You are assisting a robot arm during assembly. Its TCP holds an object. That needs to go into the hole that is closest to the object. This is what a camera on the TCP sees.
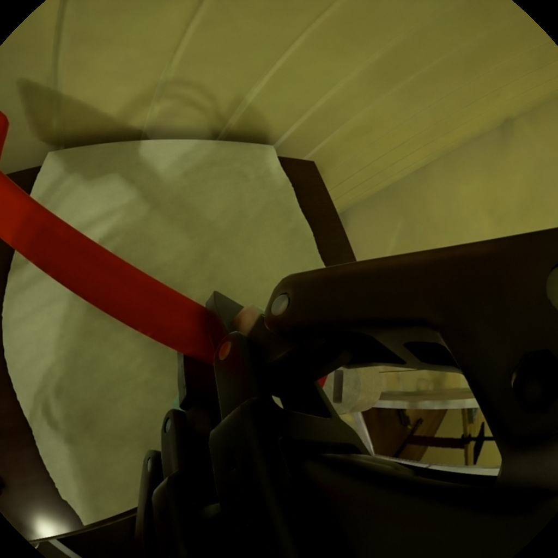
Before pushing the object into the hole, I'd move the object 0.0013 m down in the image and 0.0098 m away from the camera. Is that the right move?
Not yet. Swing the object's back end 12° down in the image and 7° away from the camera, pivoting on its leading end. Roll it 14° counterclockwise, as seen from its back end. Then make that move, and push it straight in.
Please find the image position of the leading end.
[321, 384]
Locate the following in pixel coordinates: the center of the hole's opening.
[338, 386]
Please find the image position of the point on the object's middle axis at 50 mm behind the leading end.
[250, 357]
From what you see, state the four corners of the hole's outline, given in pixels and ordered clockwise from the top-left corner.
[334, 369], [343, 369], [341, 403], [332, 402]
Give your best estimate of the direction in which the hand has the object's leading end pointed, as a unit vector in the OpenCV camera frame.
[0.71, 0.49, 0.51]
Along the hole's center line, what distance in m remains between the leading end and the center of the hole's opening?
0.0256 m
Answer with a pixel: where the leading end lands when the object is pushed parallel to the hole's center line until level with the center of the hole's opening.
[349, 384]
